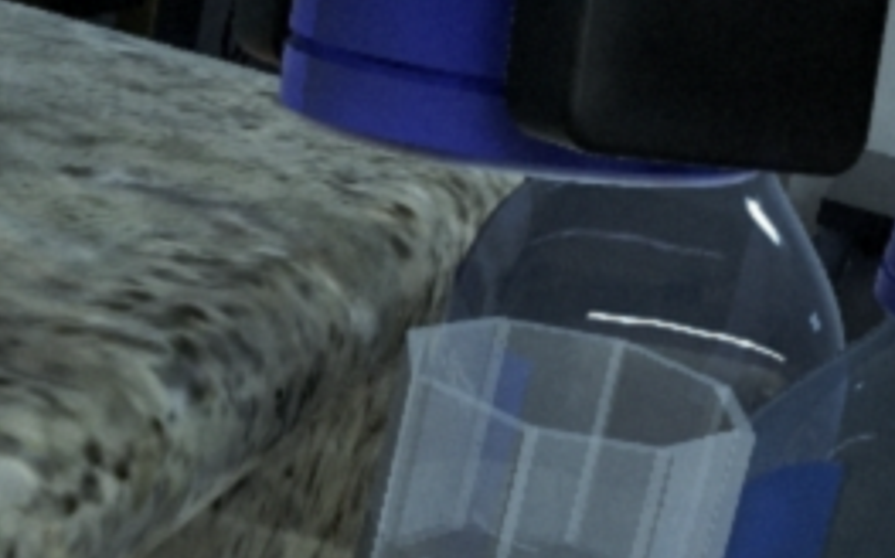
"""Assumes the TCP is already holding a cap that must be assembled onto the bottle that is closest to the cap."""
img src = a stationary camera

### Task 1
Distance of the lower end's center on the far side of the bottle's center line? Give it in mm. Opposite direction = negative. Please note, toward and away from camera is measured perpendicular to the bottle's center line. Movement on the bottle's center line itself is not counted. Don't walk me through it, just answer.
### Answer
-8.2
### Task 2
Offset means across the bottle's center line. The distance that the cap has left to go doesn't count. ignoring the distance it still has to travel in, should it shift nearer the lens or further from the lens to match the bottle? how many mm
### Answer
further from the lens, 8.2 mm
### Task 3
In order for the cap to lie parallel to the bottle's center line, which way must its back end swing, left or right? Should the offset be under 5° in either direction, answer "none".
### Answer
Right
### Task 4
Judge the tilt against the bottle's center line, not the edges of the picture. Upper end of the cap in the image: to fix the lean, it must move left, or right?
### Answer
right
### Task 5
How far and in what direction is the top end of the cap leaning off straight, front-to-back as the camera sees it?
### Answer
3° away from the camera
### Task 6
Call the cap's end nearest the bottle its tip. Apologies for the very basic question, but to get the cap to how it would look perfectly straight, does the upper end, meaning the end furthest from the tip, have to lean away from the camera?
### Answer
No
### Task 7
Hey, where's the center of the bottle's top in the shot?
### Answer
(579, 381)
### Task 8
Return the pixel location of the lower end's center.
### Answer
(529, 140)
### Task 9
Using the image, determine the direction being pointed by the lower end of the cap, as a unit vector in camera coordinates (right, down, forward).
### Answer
[-0.15, 0.97, 0.19]
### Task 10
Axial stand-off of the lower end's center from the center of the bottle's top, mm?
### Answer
17.7 mm
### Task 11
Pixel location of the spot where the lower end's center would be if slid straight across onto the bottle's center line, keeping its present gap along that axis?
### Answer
(637, 142)
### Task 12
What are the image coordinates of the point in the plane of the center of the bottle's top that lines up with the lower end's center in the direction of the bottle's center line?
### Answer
(470, 395)
